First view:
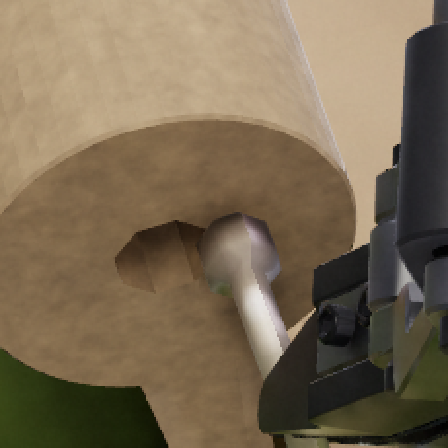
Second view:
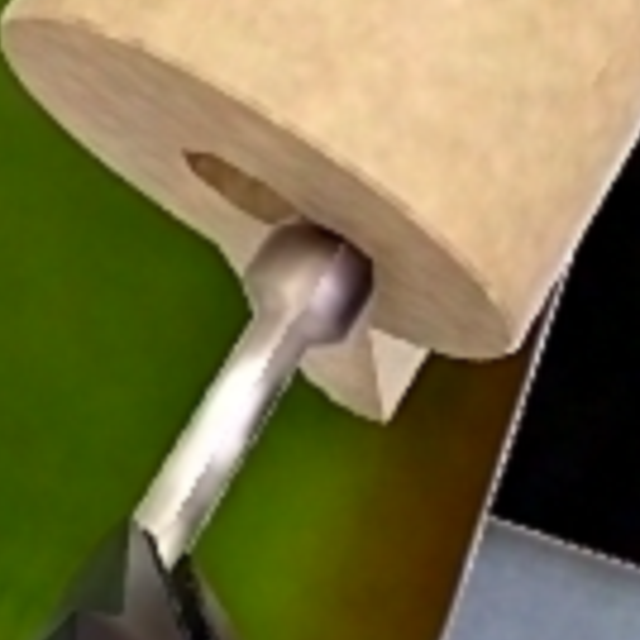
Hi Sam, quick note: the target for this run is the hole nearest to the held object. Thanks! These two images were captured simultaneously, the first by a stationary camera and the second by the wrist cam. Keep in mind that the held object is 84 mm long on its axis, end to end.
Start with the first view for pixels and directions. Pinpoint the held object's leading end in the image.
x=230, y=236
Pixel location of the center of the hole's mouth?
x=165, y=257
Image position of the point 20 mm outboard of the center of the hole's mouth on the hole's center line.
x=197, y=363
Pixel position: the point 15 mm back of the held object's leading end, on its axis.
x=258, y=309
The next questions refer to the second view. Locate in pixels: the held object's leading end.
x=332, y=246
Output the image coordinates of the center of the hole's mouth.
x=249, y=195
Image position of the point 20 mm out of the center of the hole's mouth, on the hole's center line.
x=130, y=382
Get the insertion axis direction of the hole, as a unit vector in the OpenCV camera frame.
[0.51, -0.79, 0.33]
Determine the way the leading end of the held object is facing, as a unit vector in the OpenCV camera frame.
[0.49, -0.78, 0.40]
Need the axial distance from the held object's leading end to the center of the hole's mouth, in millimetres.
0.8
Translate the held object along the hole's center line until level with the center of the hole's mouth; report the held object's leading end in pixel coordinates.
x=337, y=238
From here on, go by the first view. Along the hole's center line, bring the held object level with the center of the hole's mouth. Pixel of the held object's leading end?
x=229, y=232
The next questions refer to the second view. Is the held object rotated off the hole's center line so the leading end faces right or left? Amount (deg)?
1 deg left
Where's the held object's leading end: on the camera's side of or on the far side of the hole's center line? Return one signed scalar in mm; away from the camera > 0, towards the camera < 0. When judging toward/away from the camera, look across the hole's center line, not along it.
-4.1
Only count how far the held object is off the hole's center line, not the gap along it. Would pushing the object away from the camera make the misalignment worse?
No
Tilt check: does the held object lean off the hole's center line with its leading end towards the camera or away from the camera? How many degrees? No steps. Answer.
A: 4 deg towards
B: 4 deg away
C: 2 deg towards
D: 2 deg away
B
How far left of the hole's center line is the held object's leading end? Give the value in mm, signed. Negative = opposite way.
-8.8
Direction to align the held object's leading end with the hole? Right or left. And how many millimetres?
8.8 mm left
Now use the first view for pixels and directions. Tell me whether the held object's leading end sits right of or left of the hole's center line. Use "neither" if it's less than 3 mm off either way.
right
